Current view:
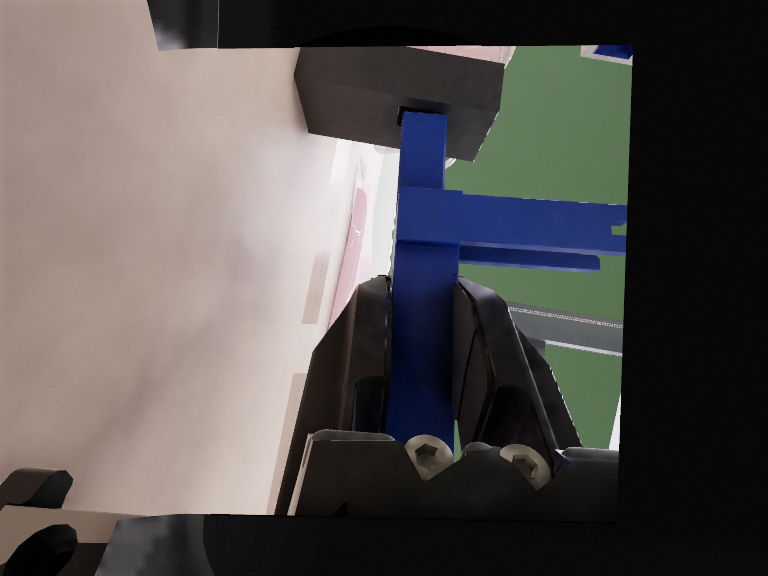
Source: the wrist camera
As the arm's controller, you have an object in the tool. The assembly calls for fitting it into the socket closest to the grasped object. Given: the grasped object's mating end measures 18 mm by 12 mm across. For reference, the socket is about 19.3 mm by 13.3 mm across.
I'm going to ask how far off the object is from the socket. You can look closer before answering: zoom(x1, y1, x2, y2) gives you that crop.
zoom(330, 70, 530, 270)
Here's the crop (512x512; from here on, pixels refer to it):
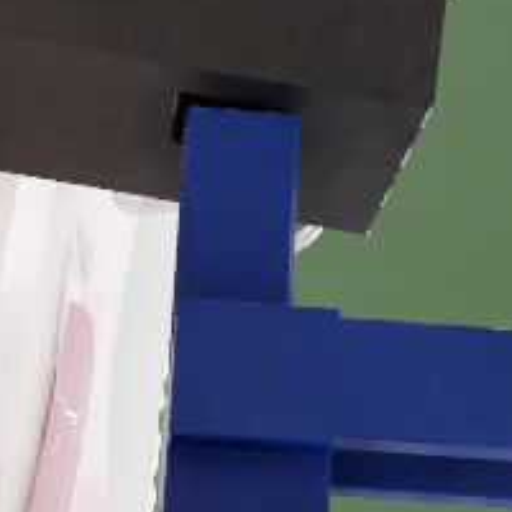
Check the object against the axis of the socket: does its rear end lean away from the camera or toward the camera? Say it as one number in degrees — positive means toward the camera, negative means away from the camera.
1
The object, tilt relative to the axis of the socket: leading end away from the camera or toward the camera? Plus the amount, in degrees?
away, 1 degree
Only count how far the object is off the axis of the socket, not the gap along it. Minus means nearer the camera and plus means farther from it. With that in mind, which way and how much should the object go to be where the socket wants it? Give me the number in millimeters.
+4 mm
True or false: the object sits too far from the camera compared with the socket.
False
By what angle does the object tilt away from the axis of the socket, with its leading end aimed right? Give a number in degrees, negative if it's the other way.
-6
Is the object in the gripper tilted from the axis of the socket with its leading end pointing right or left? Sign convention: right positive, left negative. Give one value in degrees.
-6
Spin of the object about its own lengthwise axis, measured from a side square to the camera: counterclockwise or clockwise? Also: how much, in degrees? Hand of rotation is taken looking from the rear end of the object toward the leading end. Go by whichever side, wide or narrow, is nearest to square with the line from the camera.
clockwise, 4 degrees
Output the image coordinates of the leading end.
[239, 131]
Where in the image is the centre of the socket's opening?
[229, 127]
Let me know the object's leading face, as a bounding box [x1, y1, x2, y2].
[182, 101, 301, 158]
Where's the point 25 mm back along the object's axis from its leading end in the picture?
[232, 269]
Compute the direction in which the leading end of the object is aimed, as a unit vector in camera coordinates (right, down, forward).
[0.07, -0.97, 0.23]
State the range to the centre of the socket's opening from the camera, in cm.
17.7 cm
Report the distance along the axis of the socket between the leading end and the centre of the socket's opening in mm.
3 mm
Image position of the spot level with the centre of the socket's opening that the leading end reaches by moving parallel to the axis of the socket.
[242, 112]
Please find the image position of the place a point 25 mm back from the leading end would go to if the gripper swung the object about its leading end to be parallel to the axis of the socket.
[216, 269]
